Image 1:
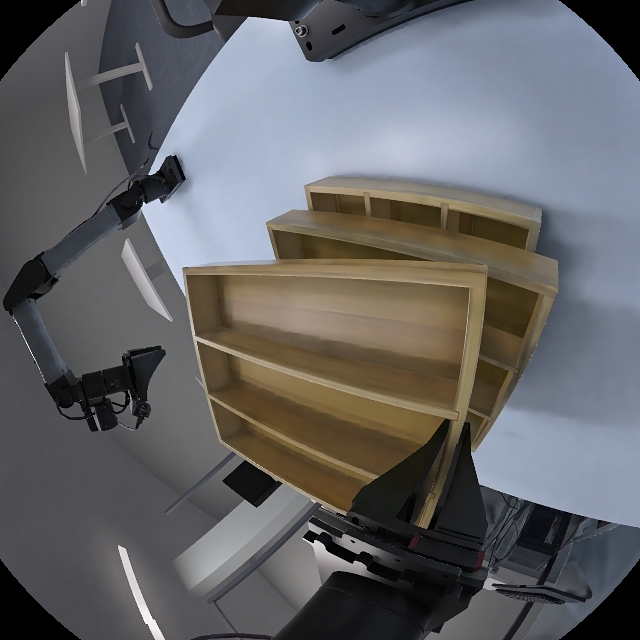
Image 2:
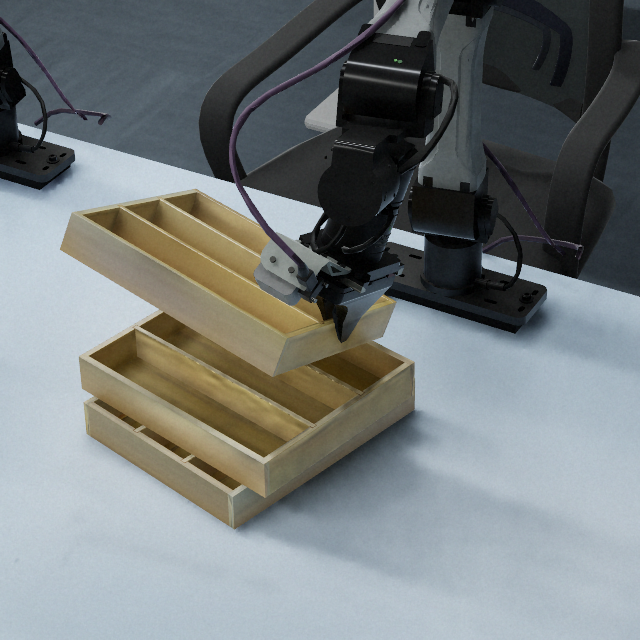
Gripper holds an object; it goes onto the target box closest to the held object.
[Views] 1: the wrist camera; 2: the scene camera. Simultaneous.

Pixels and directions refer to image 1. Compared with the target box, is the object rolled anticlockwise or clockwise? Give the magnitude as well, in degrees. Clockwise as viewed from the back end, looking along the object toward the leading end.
Anticlockwise, 8.9°
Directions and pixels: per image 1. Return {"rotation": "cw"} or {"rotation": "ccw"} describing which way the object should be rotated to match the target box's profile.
{"rotation": "cw"}
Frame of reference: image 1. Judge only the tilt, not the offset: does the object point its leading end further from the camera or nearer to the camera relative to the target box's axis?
Further
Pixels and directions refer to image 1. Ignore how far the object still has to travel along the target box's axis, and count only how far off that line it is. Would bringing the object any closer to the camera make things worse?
No
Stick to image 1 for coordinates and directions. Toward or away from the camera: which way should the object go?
Toward the camera
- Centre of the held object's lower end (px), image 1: (314, 384)
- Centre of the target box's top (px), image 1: (380, 345)
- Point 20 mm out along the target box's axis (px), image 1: (368, 358)
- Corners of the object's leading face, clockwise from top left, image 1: (214, 262), (487, 265), (435, 511), (242, 427)
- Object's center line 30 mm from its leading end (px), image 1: (292, 400)
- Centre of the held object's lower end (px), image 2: (224, 294)
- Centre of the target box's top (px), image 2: (246, 359)
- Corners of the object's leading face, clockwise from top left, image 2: (59, 249), (183, 222), (383, 337), (272, 377)
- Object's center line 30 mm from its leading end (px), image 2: (234, 266)
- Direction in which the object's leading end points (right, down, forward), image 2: [-0.34, 0.87, 0.36]
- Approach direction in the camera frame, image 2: [0.01, 0.82, 0.57]
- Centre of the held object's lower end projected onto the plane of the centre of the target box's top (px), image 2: (227, 351)
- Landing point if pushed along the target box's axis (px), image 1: (360, 338)
